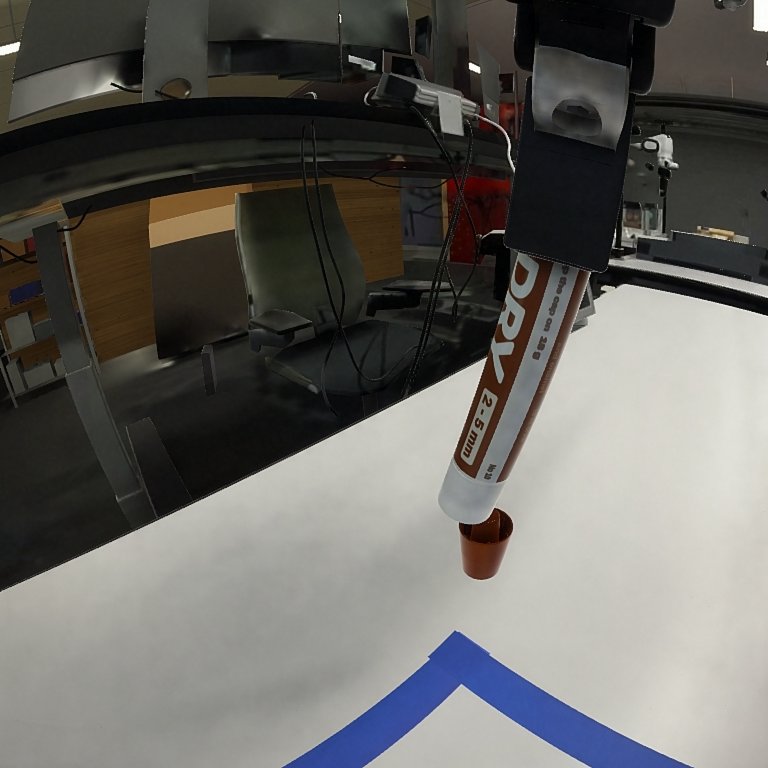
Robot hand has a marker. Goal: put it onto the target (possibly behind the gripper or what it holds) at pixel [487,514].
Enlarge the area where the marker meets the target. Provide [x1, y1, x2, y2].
[350, 400, 530, 580]
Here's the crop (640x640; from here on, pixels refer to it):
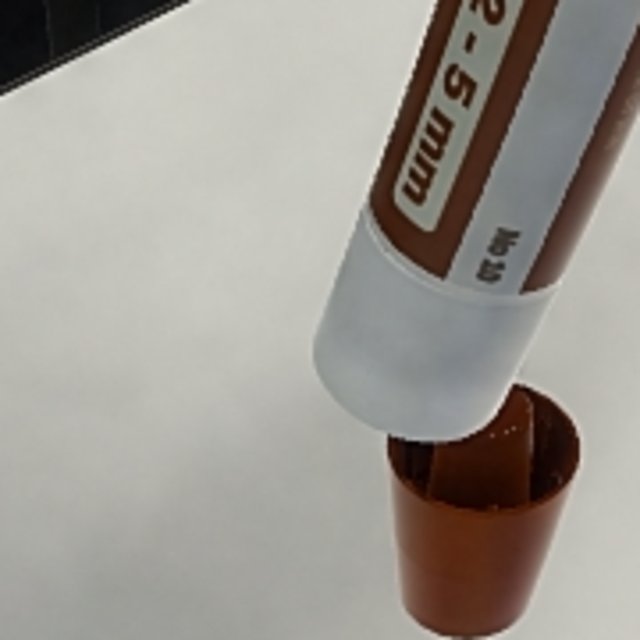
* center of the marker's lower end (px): x=407, y=369
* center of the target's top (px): x=488, y=405
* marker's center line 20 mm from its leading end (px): x=483, y=195
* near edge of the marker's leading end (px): x=398, y=439
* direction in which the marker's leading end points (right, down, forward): [-0.19, 0.87, 0.47]
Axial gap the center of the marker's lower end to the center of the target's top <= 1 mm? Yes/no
no
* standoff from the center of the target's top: 9 mm
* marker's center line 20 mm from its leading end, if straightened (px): x=415, y=185
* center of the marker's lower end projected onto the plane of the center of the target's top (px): x=403, y=441
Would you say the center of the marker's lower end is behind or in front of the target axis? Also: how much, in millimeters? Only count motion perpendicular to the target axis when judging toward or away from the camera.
5 mm in front
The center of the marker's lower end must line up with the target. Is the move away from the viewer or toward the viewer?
away
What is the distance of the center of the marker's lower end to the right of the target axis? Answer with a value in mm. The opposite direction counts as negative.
-8
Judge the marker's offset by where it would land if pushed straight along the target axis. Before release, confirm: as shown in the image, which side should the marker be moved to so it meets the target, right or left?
Right
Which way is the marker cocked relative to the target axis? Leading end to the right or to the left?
left
